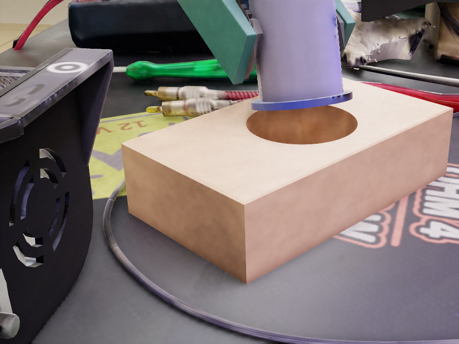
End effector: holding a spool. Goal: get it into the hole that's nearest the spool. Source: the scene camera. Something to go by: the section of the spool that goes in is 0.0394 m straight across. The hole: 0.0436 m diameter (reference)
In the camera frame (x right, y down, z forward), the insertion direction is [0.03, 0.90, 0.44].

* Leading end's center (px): (301, 102)
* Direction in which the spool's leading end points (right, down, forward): [0.11, 0.98, 0.19]
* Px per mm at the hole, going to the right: 2.6
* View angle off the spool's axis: 84°

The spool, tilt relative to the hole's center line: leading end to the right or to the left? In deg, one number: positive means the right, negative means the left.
6

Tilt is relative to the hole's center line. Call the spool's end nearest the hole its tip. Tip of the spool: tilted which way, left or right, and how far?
6° to the right
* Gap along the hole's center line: 0.0081 m
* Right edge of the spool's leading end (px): (353, 97)
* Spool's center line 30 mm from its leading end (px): (294, 24)
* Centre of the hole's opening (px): (301, 122)

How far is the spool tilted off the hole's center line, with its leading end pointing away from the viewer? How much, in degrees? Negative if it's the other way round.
-14

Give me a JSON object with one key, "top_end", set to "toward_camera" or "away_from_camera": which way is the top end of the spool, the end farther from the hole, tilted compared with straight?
{"top_end": "away_from_camera"}
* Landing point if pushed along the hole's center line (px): (301, 122)
